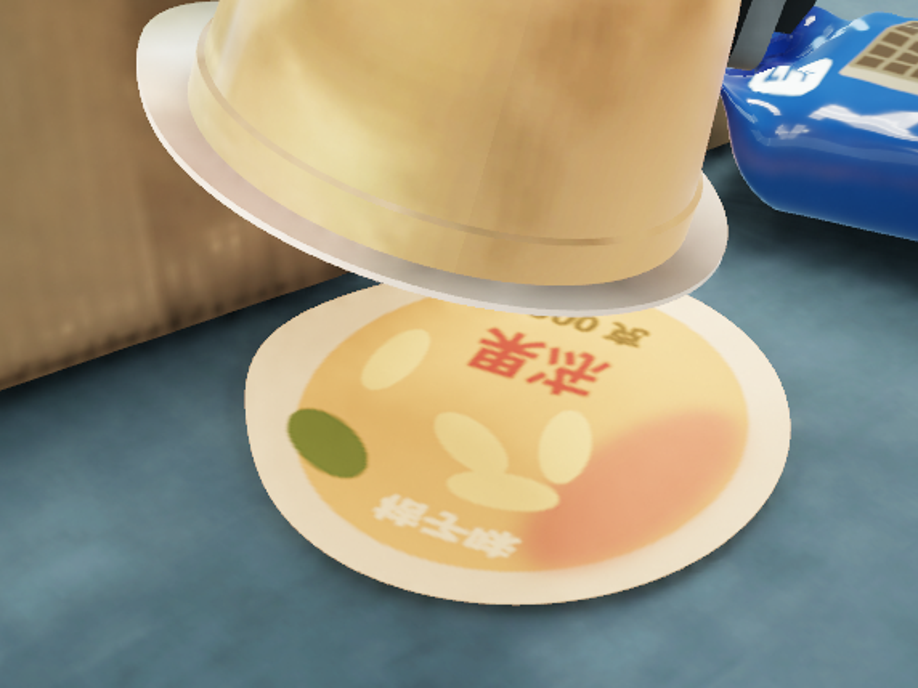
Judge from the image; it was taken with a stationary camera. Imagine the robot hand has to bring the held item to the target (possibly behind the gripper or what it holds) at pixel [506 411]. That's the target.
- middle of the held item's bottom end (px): (426, 142)
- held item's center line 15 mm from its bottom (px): (454, 50)
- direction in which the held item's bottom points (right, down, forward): [-0.28, 0.81, 0.51]

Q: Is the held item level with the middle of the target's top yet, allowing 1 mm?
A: no
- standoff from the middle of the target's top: 53.5 mm
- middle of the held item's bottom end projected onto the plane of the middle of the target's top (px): (443, 424)
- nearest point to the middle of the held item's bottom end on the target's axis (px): (497, 130)

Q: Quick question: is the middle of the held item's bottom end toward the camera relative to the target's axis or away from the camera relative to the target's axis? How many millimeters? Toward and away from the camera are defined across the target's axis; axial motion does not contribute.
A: 2.5 mm toward

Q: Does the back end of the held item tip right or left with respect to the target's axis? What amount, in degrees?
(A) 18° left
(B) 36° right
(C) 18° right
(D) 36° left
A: C

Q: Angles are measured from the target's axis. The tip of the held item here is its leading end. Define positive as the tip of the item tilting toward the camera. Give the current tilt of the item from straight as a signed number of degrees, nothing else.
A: 6
